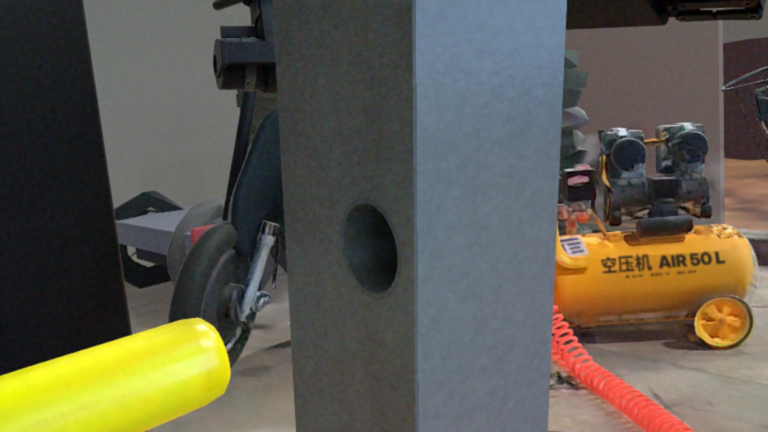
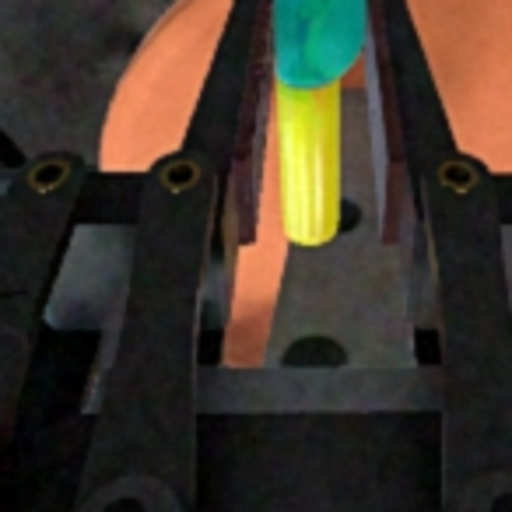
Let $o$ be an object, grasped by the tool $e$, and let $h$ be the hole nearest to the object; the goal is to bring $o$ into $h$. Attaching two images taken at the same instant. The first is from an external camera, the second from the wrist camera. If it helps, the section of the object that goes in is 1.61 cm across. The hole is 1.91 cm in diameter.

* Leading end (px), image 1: [220, 352]
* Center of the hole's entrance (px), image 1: [369, 248]
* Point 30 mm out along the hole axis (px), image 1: [235, 279]
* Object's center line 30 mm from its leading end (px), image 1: [40, 418]
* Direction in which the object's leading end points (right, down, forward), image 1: [0.80, -0.23, 0.56]
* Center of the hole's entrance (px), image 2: [314, 363]
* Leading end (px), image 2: [311, 234]
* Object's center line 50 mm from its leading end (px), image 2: [307, 72]
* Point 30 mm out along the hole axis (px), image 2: [311, 281]
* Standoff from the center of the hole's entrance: 34.6 mm
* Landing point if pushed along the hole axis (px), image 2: [314, 326]
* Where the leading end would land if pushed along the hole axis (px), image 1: [374, 306]
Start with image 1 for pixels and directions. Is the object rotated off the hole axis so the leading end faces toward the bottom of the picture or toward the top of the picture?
Up
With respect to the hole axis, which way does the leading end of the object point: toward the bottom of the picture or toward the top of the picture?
Up
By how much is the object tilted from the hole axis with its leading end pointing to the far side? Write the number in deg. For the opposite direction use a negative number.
-2
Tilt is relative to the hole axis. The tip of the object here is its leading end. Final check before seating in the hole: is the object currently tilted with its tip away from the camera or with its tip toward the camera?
It is tilted with its tip 2° toward the camera.
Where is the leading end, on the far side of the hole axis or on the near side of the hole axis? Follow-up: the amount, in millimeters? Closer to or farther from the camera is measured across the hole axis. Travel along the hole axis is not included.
Far side, 3.5 mm
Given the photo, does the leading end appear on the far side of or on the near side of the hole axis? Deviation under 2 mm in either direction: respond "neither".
Far side
